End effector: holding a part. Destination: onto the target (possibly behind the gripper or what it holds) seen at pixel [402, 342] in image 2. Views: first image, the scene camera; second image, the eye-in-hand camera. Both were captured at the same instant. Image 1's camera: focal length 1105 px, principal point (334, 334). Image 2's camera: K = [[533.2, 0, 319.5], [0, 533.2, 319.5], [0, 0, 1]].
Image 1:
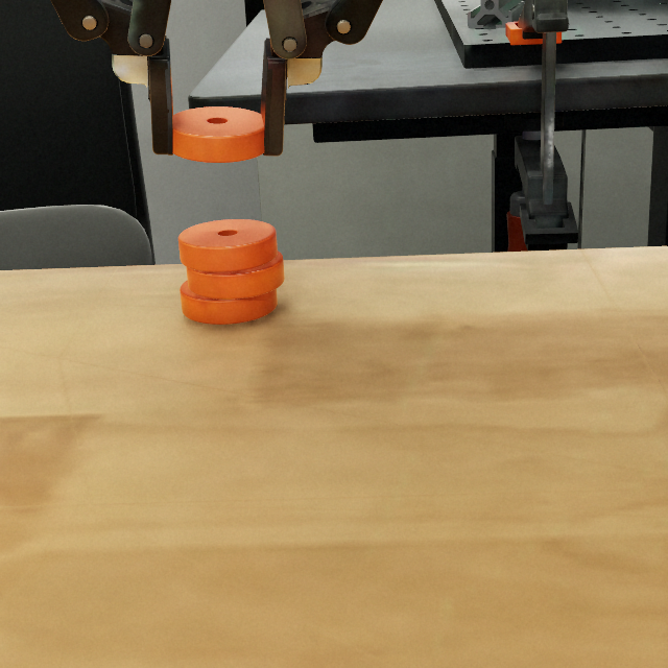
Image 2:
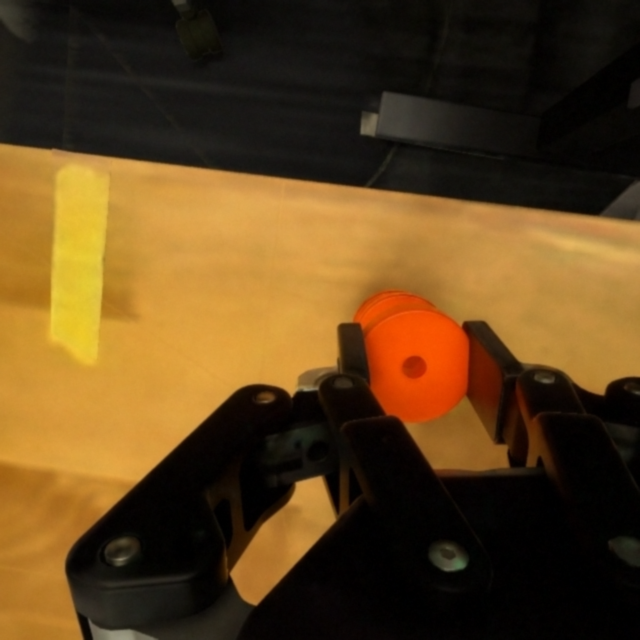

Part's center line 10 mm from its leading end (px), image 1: (218, 121)
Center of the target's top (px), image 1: (227, 232)
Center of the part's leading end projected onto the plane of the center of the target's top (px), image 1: (226, 232)
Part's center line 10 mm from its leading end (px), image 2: (415, 367)
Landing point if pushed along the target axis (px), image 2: (401, 341)
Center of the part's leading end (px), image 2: (410, 357)
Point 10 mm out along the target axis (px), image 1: (224, 206)
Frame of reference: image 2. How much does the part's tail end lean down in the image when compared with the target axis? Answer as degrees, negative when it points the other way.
6
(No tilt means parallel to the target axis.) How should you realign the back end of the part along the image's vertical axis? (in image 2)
Tilt it up
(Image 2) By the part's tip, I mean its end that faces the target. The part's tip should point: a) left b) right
b
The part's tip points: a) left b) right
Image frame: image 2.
a
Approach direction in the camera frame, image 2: [0.06, -0.13, 0.99]
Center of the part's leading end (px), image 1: (218, 147)
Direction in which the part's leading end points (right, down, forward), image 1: [-0.03, 0.88, 0.47]
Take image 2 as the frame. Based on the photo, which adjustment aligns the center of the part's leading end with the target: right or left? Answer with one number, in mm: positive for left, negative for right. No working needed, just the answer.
0
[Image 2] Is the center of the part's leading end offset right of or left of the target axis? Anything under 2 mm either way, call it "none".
none
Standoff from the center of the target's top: 32 mm
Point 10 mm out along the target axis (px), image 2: (404, 346)
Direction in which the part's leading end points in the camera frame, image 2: [0.00, -0.24, 0.97]
